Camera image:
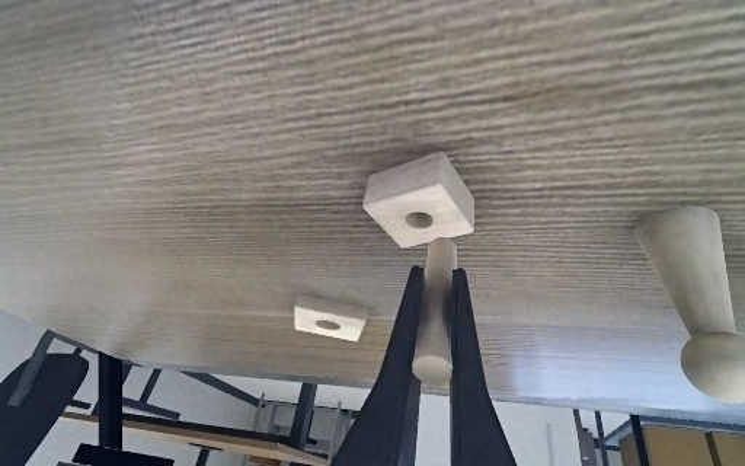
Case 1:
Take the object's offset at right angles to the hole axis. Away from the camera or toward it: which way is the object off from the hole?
toward

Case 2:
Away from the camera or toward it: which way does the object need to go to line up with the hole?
away

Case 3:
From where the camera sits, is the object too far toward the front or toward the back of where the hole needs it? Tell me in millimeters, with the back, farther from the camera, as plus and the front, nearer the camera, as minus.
-5 mm

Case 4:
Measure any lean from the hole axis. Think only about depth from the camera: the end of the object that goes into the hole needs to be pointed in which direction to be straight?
Toward the camera

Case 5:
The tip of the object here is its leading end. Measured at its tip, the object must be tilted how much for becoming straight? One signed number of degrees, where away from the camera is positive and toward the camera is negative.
-25°

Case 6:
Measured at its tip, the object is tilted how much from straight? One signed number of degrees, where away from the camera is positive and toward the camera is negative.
+25°

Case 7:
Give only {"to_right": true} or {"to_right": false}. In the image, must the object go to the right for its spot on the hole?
{"to_right": false}
